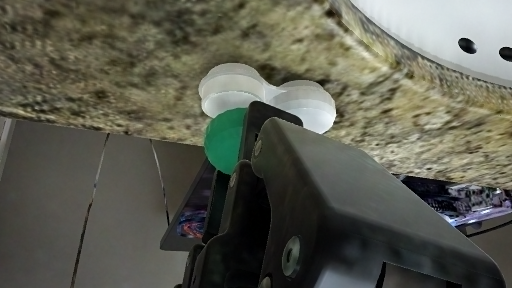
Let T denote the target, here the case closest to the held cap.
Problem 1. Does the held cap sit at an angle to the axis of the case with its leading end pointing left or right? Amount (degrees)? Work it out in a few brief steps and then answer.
Leading end at (244, 137)
10 mm back along its center line: (245, 155)
If it were straight, that would be at (244, 159)
The difference has a component of 0.4 px right
At about 2.59 px/mm, that's 0.4 / 2.59 = 0.2 mm
Its tail end leans asin(0.2 / 10) = 1° that way, so its leading end points left
=> left, 1°
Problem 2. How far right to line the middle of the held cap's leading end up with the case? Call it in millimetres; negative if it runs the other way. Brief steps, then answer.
Leading end at (244, 137), case at (233, 107)
Gap along the axis ≈ 15.7 mm
Pushed straight on, it lands at (244, 103)
Its miss has a component of 10.8 px right
Scale that way ≈ 2.38 px/mm
Offset = 10.8 / 2.38 = 4.5 mm
=> -4.5
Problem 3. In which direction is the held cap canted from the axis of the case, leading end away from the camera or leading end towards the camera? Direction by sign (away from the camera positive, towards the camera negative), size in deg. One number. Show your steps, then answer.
Leading end at (244, 137)
10 mm back along its center line: (245, 155)
If it were straight, that would be at (244, 159)
The difference has a component of 3.3 px towards the camera
At about 1.04 px/mm, that's 3.3 / 1.04 = 3.2 mm
Its tail end leans asin(3.2 / 10) = 19° that way, so its leading end points away from the camera
=> 19
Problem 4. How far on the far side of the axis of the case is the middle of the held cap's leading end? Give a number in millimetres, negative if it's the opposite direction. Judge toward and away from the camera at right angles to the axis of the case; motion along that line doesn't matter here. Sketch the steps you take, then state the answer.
Leading end at (244, 137), case at (233, 107)
Gap along the axis ≈ 15.7 mm
Pushed straight on, it lands at (244, 103)
Its miss has a component of 3.9 px towards the camera
Scale that way ≈ 1.23 px/mm
Offset = 3.9 / 1.23 = 3.2 mm
=> -3.2
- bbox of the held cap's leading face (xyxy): [204, 106, 284, 163]
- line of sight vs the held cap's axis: 45°
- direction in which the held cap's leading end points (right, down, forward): [-0.04, -0.72, 0.70]
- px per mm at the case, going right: 2.4
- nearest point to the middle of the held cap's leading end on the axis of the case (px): (233, 140)
